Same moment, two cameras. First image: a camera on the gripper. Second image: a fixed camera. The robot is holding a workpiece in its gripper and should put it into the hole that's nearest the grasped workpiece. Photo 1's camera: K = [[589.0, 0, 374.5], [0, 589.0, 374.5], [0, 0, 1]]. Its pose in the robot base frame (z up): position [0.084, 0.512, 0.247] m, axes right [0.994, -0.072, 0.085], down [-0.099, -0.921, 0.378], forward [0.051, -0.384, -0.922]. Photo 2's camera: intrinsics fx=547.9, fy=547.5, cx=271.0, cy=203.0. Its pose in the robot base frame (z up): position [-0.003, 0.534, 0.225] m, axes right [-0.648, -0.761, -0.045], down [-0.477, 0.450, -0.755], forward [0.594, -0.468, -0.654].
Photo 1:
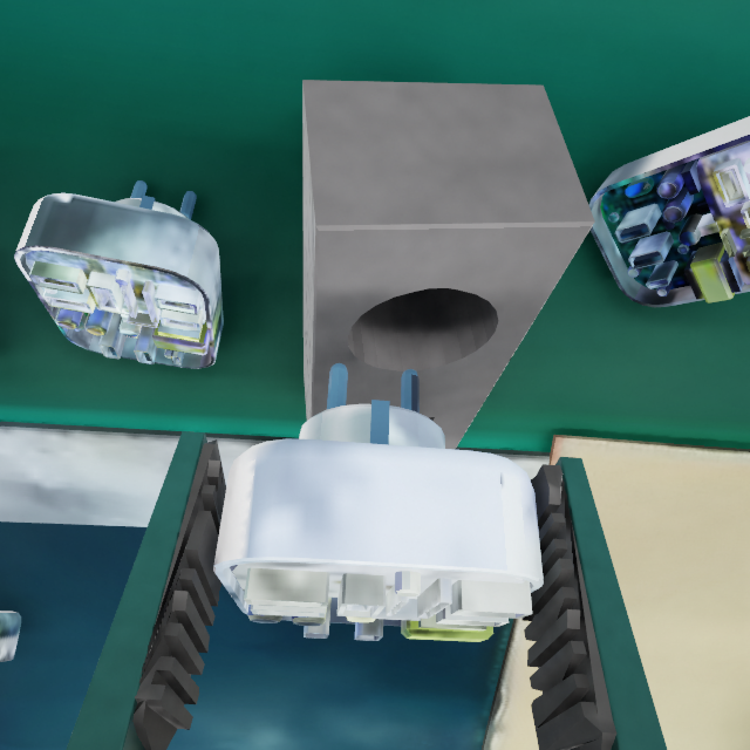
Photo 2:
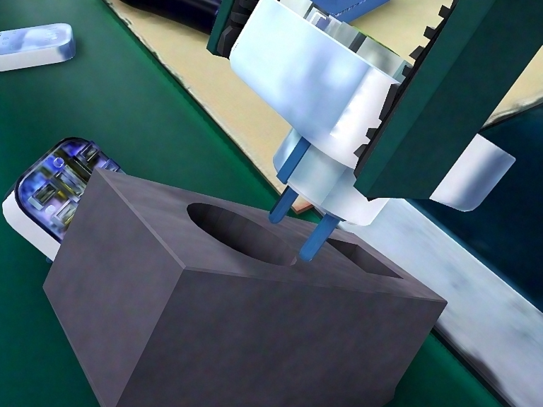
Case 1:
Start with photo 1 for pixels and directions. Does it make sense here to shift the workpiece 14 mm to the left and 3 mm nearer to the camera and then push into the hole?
No. That move goes the wrong way. Swing the workpiece's tail end 8 degrees to the right and 2 degrees further from the camera, pivoting on its leading end. Shift the workpiece 14 mm to the right and 3 mm nearer to the camera. Then push it straight in.
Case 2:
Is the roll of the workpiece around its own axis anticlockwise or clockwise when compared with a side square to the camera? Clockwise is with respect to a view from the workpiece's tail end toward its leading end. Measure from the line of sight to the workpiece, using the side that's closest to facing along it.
clockwise
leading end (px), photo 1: (375,367)
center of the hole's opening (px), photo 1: (422,334)
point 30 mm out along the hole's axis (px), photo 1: (441,439)
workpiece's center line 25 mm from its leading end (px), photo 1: (371,456)
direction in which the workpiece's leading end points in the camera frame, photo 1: [0.03, -0.87, 0.49]
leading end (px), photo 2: (286,239)
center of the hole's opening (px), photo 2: (242,232)
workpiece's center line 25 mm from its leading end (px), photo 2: (331,176)
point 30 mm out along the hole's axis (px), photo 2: (284,151)
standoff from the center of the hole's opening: 6 mm
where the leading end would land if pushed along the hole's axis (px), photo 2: (278,255)
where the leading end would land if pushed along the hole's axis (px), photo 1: (372,348)
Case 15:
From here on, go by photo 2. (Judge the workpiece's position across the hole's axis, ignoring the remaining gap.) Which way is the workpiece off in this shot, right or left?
It's off to the right.
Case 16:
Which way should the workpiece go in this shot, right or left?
It should go left.
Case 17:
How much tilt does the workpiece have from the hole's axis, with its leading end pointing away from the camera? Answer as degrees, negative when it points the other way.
6
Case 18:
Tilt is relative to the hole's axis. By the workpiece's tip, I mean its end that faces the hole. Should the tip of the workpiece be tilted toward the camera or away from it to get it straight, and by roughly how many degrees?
Toward the camera, 6°
